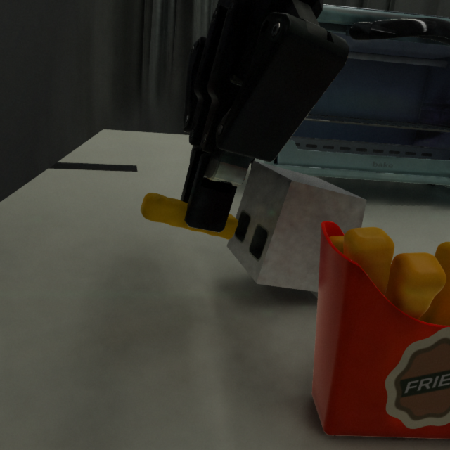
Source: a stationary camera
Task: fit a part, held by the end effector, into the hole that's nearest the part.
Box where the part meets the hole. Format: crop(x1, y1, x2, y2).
crop(150, 150, 280, 280)
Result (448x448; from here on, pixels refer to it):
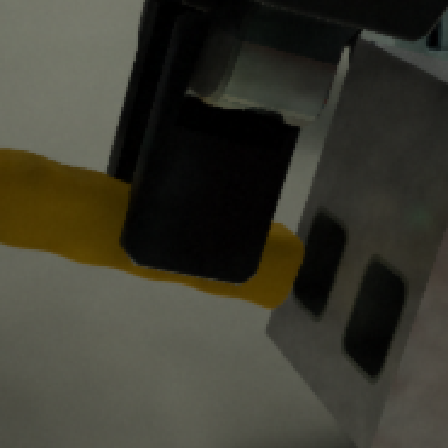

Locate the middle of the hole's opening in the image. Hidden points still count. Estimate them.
(318, 263)

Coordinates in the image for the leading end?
(289, 269)

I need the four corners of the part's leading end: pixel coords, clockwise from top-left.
(291, 226), (313, 247), (287, 313), (267, 290)

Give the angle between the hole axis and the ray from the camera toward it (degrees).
65.1

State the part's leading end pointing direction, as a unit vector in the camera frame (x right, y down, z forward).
[0.88, 0.23, 0.41]

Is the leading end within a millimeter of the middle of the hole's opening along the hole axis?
no

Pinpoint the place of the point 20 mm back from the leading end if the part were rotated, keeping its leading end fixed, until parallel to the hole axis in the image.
(174, 247)

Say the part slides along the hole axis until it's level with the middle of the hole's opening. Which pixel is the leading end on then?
(334, 277)

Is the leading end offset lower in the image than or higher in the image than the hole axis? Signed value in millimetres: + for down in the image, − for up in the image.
1.9

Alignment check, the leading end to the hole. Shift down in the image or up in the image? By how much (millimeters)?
1.9 mm up

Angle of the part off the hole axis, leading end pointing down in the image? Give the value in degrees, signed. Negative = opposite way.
3.6

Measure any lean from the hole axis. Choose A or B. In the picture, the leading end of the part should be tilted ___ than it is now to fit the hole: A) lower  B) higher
B

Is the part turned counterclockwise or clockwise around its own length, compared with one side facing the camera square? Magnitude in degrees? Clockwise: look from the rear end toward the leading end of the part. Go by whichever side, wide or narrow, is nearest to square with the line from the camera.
14.9° clockwise

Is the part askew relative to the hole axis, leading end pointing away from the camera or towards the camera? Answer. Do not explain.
away

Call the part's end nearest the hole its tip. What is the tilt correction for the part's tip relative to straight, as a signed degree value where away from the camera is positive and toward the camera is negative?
-1.8°

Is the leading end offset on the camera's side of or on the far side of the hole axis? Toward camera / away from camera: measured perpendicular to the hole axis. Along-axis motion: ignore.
camera's side

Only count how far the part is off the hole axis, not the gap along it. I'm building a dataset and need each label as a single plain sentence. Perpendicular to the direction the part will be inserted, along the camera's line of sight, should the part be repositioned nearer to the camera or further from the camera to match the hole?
It should be repositioned further from the camera.

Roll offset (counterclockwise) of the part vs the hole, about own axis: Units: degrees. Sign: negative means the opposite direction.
-0.4

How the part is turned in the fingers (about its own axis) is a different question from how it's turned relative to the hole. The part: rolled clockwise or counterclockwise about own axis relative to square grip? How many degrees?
2.1° clockwise
